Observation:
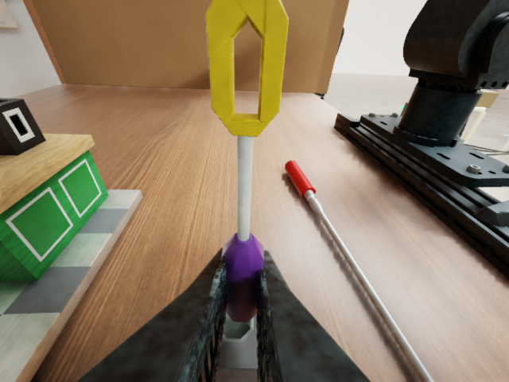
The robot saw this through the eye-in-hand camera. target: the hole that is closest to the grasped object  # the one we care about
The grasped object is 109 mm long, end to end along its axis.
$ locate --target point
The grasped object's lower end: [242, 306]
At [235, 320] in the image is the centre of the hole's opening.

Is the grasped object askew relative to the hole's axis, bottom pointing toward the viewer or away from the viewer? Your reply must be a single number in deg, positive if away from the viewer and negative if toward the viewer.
-1
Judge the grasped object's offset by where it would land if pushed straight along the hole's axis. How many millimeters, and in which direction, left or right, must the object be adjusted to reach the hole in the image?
3 mm, left
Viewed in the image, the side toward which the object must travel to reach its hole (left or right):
Left
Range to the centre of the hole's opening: 12.9 cm
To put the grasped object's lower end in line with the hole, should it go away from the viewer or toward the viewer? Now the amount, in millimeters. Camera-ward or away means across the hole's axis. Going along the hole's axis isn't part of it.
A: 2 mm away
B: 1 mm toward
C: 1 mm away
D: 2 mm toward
A
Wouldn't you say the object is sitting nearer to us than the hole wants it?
Yes
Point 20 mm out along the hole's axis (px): [235, 300]
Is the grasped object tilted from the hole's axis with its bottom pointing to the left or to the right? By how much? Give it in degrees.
0°
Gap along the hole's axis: 18 mm
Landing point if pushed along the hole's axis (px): [241, 324]
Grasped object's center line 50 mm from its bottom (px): [243, 228]
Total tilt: 1°
